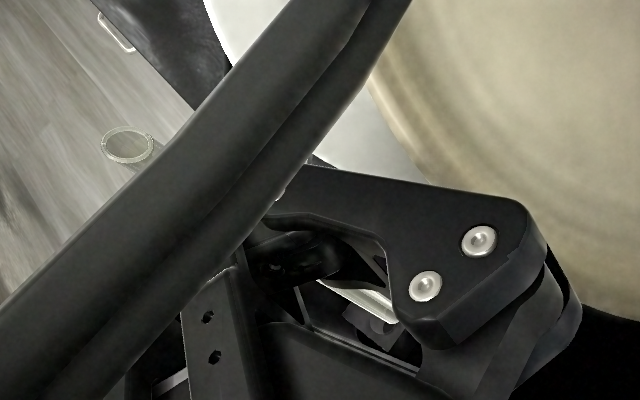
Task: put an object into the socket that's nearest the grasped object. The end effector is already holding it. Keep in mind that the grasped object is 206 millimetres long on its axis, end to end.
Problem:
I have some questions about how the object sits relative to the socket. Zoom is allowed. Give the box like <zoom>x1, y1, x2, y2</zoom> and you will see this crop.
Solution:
<zoom>350, 270, 450, 370</zoom>
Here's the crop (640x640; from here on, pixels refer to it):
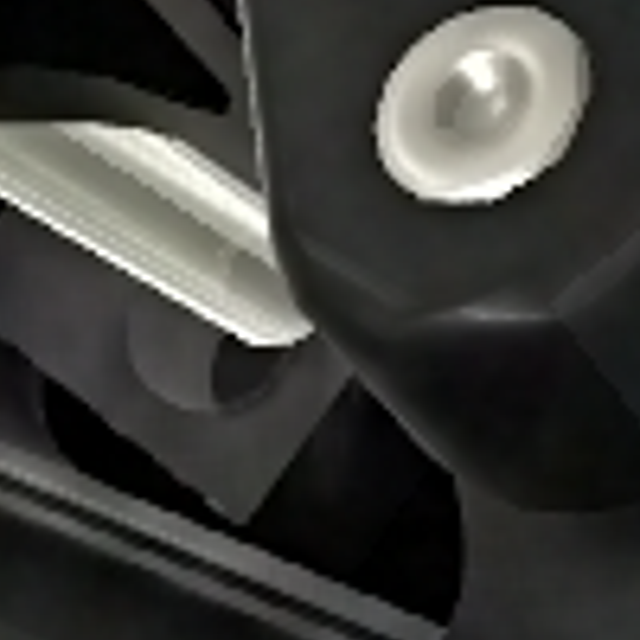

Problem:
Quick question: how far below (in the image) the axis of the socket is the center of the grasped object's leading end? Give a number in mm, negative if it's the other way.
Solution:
-1.0

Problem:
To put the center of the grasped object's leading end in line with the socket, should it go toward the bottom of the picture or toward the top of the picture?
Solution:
down

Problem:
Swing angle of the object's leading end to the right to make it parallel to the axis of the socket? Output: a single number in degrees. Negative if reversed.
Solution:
0.3
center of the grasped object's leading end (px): (275, 282)
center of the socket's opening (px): (211, 325)
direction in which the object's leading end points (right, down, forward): [0.41, 0.35, 0.84]
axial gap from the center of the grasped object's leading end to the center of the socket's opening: 7.6 mm
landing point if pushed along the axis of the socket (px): (305, 303)
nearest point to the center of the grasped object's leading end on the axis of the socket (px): (179, 305)
